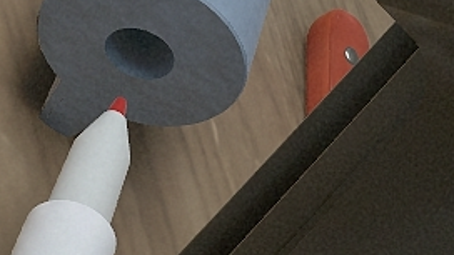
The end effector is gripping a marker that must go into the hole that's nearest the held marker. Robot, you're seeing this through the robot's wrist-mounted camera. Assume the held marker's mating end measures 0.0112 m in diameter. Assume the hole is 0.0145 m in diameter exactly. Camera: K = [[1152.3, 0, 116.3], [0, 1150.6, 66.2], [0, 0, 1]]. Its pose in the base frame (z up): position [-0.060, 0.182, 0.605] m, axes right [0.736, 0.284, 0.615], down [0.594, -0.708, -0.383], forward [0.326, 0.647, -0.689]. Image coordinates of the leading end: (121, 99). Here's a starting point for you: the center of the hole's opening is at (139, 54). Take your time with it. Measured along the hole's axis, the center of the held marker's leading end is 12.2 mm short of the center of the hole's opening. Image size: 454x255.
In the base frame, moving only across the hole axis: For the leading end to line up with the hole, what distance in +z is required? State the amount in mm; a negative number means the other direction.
0.3
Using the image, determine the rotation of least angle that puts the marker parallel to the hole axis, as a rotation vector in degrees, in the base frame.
[11, 0, 5]
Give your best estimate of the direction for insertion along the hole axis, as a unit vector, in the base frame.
[0.00, 1.00, 0.00]
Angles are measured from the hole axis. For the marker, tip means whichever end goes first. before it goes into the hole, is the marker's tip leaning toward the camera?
no
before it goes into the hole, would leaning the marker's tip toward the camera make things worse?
no
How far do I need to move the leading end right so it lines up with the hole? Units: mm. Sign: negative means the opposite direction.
0.0
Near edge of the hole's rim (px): (148, 31)
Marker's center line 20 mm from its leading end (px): (97, 164)
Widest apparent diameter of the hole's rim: 73 px
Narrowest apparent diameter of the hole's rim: 48 px
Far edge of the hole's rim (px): (130, 76)
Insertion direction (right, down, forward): [0.28, -0.71, 0.65]
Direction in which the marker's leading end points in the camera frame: [0.23, -0.57, 0.79]
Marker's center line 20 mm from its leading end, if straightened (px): (91, 178)
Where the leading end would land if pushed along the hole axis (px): (138, 55)
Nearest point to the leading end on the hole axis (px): (122, 98)
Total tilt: 12°
